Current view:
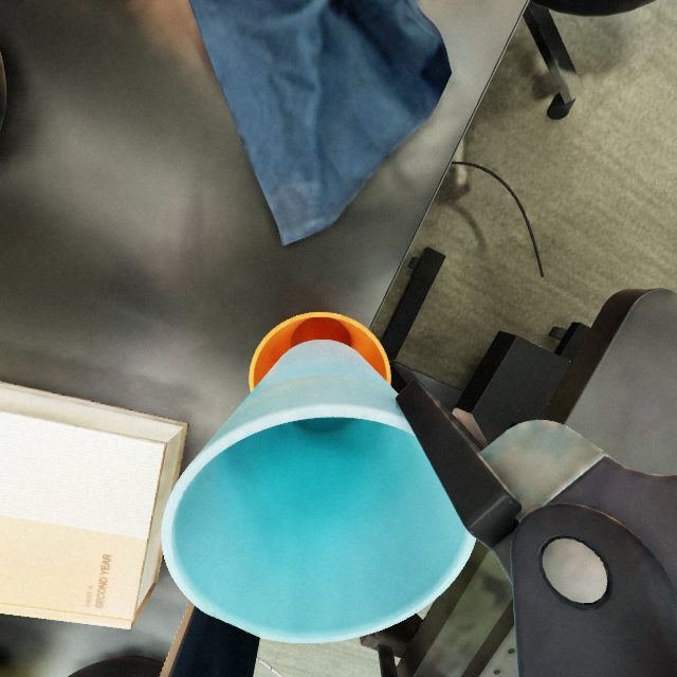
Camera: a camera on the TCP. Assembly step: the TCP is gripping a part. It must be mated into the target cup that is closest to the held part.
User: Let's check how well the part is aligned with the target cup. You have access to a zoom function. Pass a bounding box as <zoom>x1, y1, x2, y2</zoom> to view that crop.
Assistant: <zoom>120, 240, 460, 580</zoom>
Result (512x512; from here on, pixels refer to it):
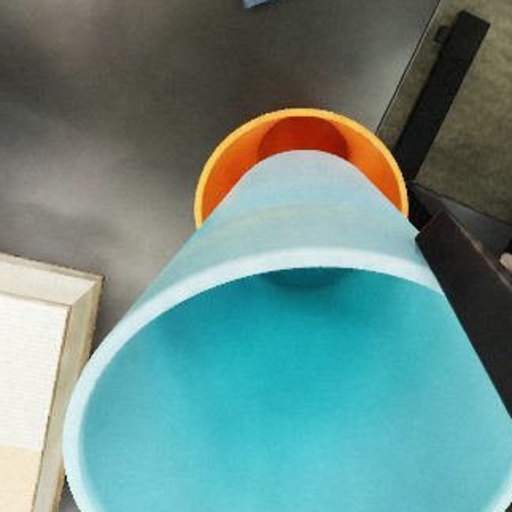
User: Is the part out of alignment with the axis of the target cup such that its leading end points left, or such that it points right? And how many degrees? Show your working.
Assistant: Leading end at [304, 222]
50 mm back along its center line: [307, 318]
If it were straight, that would be at [303, 304]
The difference has a component of 4.3 px right
At about 4.12 px/mm, that's 4.3 / 4.12 = 1.0 mm
Its back end leans asin(1.0 / 50) = 1° that way, so its leading end points left
So: Left, 1°
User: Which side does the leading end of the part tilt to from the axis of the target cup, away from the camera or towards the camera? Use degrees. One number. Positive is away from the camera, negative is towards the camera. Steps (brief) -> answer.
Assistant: Leading end at [304, 222]
50 mm back along its center line: [307, 318]
If it were straight, that would be at [303, 304]
The difference has a component of 14.0 px away from the camera
At about 3.65 px/mm, that's 14.0 / 3.65 = 3.8 mm
Its back end leans asin(3.8 / 50) = 4° that way, so its leading end points towards the camera
So: -4
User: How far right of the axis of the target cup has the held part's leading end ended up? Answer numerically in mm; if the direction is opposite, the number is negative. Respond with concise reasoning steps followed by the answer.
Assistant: Leading end at [304, 222], target cup at [302, 215]
Gap along the axis ≈ 4.4 mm
Pushed straight in, it lands at [304, 217]
Its miss has a component of 1.2 px right
Scale that way ≈ 2.7 px/mm
Offset = 1.2 / 2.7 = 0.4 mm
So: 0.4
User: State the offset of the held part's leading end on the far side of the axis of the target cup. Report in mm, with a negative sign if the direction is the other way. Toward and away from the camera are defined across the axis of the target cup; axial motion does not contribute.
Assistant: 0.9
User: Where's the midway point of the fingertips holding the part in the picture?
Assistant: [307, 362]
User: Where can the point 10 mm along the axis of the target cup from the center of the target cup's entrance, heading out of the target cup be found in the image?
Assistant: [302, 226]
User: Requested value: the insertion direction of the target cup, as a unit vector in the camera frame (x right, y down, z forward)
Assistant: [-0.06, -0.22, 0.97]
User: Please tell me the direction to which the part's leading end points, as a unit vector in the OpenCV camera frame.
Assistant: [-0.08, -0.30, 0.95]
